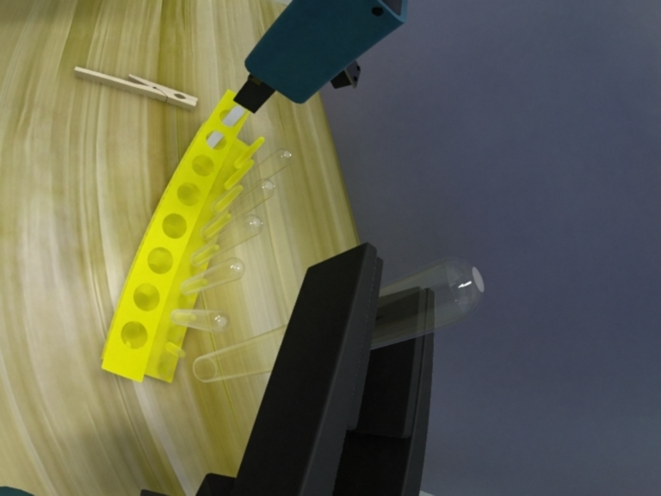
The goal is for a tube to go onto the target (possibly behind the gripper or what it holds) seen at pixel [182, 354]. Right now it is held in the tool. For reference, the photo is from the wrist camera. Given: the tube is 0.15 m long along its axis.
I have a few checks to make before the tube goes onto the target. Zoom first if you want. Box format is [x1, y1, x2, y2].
[140, 320, 240, 420]
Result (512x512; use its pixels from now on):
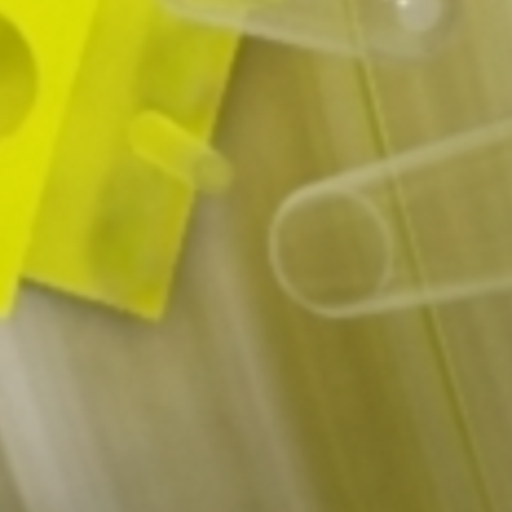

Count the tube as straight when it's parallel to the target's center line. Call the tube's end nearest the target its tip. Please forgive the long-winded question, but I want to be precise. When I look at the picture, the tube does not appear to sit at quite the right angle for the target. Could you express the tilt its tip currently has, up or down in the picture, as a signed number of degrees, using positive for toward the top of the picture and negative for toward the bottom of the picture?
-13.5°

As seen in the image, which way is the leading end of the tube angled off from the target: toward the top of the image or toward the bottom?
bottom

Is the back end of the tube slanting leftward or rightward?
It slants rightward.

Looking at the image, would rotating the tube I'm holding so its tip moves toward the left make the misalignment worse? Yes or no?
Yes
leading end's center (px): (332, 249)
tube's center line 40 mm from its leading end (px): (491, 210)
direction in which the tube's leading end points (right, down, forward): [-0.67, 0.40, 0.62]
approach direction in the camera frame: [-0.62, 0.20, 0.76]
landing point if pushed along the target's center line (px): (190, 165)
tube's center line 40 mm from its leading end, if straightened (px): (455, 317)
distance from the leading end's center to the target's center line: 5 mm
